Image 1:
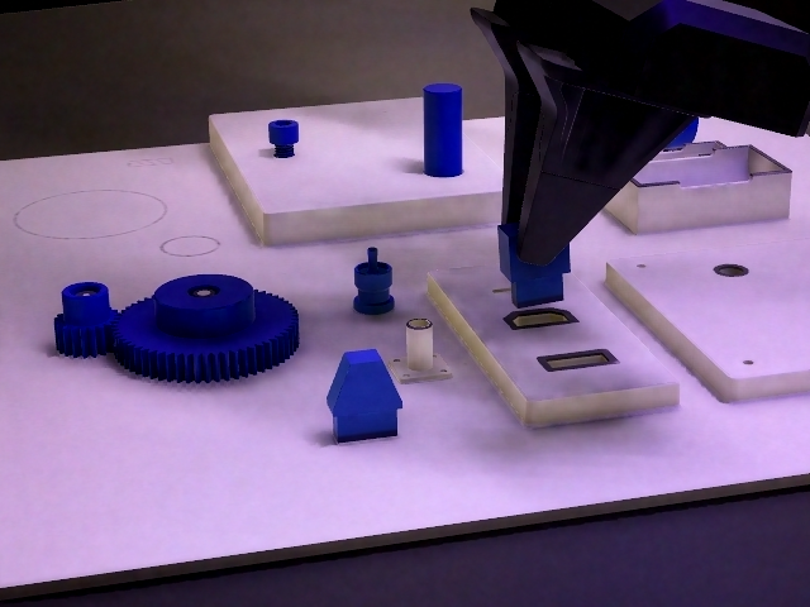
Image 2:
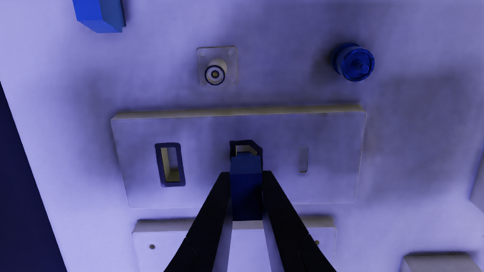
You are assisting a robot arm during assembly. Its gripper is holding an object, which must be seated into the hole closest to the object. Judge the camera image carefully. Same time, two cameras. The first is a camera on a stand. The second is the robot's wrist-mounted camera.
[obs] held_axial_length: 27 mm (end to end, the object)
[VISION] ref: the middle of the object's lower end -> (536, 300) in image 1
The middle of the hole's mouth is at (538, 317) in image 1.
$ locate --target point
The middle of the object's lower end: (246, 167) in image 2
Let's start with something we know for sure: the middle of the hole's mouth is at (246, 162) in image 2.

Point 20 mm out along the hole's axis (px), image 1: (539, 262)
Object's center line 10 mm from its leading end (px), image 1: (535, 272)
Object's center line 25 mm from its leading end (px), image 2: (246, 195)
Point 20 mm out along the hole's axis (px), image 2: (247, 185)
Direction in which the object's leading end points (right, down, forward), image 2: [0.01, -0.34, 0.94]
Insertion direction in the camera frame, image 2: [0.01, -0.41, 0.91]
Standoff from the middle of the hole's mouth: 6.5 mm
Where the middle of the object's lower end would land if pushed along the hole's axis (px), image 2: (246, 160)
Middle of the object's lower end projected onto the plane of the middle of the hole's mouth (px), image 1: (536, 318)

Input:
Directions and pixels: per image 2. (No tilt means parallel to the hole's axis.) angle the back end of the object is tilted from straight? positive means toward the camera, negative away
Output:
+4°

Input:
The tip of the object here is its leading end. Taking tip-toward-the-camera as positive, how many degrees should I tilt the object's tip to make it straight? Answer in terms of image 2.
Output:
4 degrees

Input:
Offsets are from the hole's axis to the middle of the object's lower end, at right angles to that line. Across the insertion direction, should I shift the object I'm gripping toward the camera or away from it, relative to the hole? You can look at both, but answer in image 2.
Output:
I should shift it away from the camera.

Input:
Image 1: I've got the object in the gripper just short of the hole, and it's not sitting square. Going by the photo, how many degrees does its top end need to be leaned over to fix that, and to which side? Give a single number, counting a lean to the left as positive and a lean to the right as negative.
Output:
-4°

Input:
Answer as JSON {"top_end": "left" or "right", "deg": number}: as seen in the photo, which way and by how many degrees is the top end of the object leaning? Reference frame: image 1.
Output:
{"top_end": "left", "deg": 4}

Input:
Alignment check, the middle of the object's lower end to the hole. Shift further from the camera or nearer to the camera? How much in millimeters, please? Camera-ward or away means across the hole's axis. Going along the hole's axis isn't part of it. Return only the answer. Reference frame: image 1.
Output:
Further, 0.5 mm
